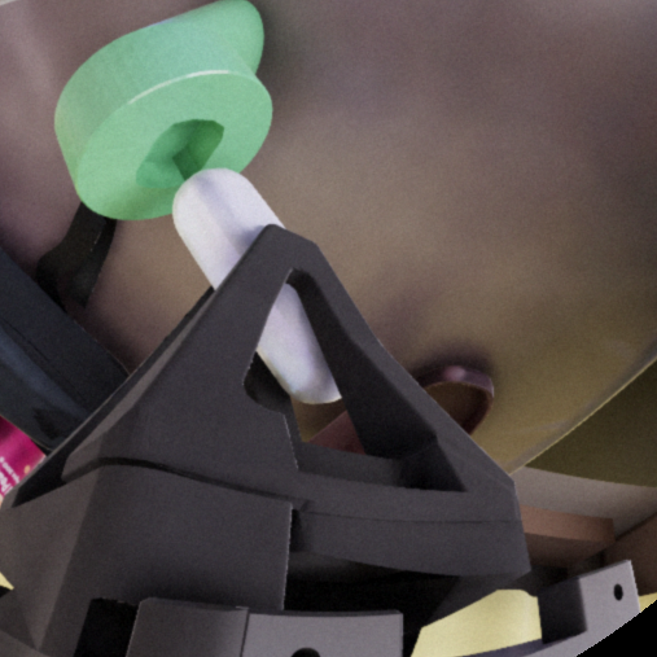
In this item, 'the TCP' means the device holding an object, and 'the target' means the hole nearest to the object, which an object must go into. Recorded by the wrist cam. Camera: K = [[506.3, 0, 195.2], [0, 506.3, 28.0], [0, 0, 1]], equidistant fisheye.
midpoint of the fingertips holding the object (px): [262, 265]
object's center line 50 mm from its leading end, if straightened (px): [288, 334]
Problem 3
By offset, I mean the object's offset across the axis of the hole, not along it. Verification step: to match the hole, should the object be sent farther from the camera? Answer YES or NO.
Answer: NO
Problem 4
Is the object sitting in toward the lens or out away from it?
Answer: out
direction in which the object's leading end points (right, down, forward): [-0.50, -0.58, 0.64]
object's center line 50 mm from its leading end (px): [300, 328]
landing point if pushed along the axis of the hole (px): [182, 159]
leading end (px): [195, 180]
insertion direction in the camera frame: [-0.43, -0.57, 0.70]
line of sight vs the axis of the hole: 57 degrees
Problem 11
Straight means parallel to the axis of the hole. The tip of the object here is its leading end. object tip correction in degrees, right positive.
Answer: 4
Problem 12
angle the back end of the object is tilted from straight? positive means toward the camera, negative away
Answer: -4°
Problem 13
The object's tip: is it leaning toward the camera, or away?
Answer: toward
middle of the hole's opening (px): [180, 155]
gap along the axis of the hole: 8.1 mm
